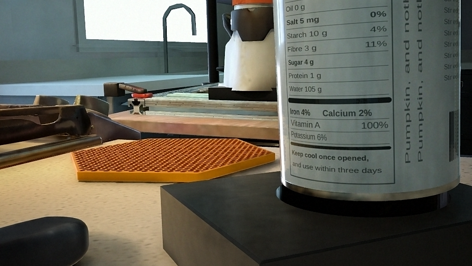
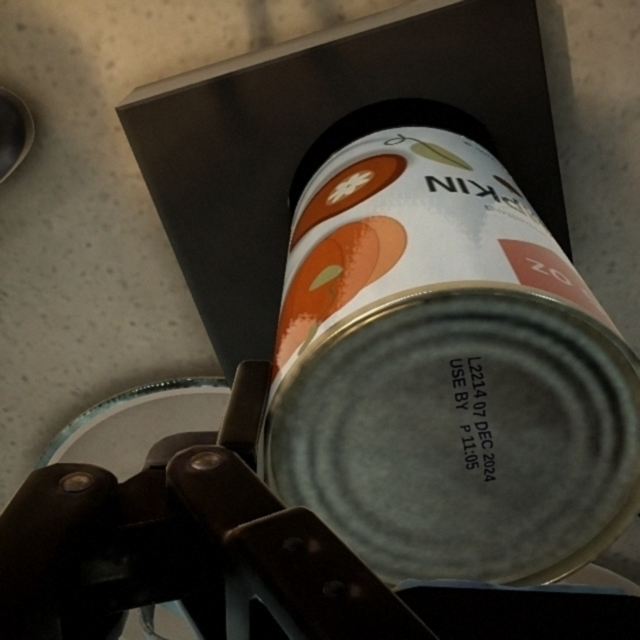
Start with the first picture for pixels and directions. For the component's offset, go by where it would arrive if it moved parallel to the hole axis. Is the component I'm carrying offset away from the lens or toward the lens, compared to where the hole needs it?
It's offset toward the lens.
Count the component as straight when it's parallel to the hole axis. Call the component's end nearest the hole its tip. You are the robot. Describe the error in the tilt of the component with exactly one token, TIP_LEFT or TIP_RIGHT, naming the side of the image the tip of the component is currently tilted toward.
TIP_RIGHT
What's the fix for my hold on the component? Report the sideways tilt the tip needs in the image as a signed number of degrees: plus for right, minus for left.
-2°
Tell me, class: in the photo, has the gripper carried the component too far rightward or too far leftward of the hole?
It has carried it too far rightward.
